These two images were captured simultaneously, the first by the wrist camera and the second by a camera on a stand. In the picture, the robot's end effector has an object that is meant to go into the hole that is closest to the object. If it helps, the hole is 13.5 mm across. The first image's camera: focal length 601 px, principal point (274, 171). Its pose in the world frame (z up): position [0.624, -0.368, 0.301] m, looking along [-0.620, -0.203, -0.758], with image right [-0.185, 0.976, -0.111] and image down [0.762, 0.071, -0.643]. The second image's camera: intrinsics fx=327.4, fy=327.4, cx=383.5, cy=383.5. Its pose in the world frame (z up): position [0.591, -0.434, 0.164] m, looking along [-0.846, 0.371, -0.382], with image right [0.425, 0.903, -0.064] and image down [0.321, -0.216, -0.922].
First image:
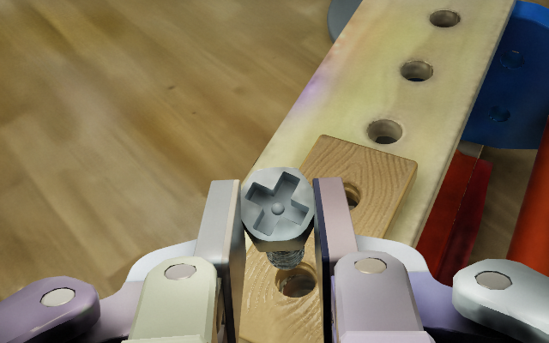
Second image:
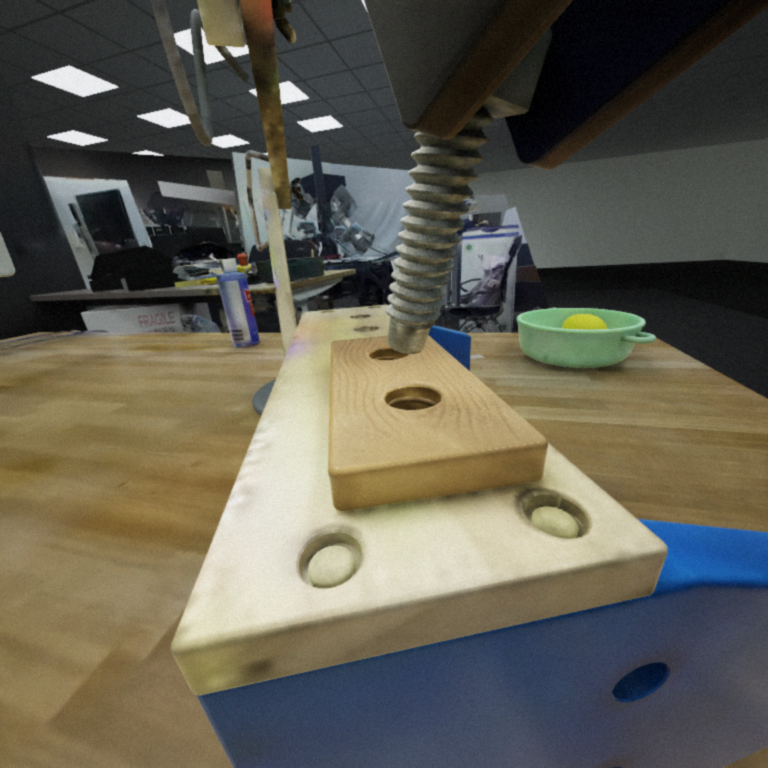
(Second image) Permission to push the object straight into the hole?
No. Swing the object's top 13.1° left and 12.6° to the far side, pivoting on its lower end. Move the object 0.0013 m right and 0.0013 m to the far side. Then push it straight in.
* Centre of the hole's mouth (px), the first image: (295, 278)
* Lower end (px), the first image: (286, 257)
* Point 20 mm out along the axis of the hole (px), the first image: (290, 244)
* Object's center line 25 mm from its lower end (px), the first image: (282, 234)
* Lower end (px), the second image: (405, 345)
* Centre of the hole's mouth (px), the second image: (412, 396)
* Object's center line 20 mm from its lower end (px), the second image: (425, 253)
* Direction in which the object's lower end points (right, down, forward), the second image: [-0.15, 0.80, 0.58]
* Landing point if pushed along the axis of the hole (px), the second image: (407, 399)
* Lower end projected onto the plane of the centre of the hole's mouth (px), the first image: (290, 279)
